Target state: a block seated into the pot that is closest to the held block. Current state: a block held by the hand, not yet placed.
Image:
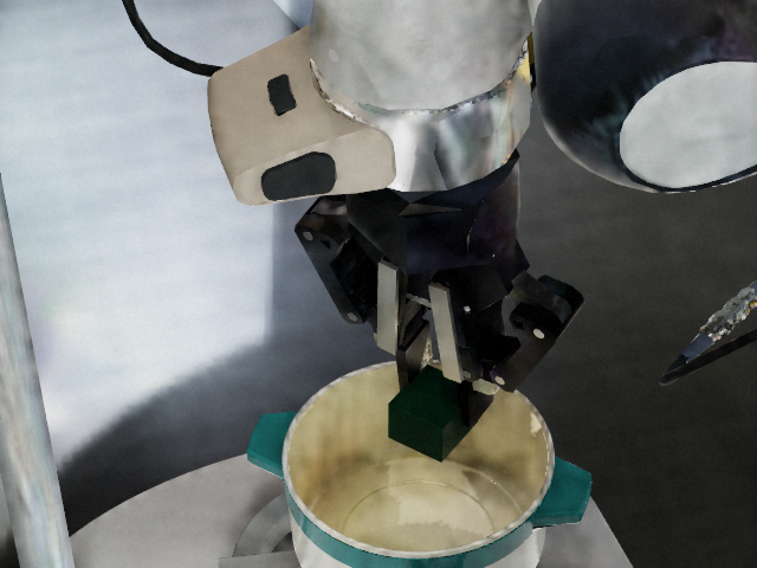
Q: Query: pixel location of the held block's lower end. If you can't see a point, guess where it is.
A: (433, 429)
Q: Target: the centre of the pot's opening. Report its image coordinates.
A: (418, 452)
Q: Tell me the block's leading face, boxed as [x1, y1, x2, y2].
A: [387, 396, 478, 463]
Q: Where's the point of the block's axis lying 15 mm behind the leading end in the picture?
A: (433, 406)
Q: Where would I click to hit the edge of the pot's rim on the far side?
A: (418, 361)
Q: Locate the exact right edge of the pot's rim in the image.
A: (549, 452)
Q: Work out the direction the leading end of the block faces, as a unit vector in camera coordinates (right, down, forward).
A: [0.00, 0.74, 0.67]
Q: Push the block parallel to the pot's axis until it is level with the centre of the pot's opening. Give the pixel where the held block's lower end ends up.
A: (433, 433)
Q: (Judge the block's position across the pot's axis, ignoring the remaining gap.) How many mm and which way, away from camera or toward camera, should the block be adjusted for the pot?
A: 13 mm toward the camera.
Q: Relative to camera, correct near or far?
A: Near
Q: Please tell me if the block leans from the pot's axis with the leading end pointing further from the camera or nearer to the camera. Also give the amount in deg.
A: 0°
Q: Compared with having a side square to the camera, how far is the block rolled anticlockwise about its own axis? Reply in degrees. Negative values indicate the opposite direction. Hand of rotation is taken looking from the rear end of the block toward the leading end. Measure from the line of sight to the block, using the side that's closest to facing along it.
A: -32
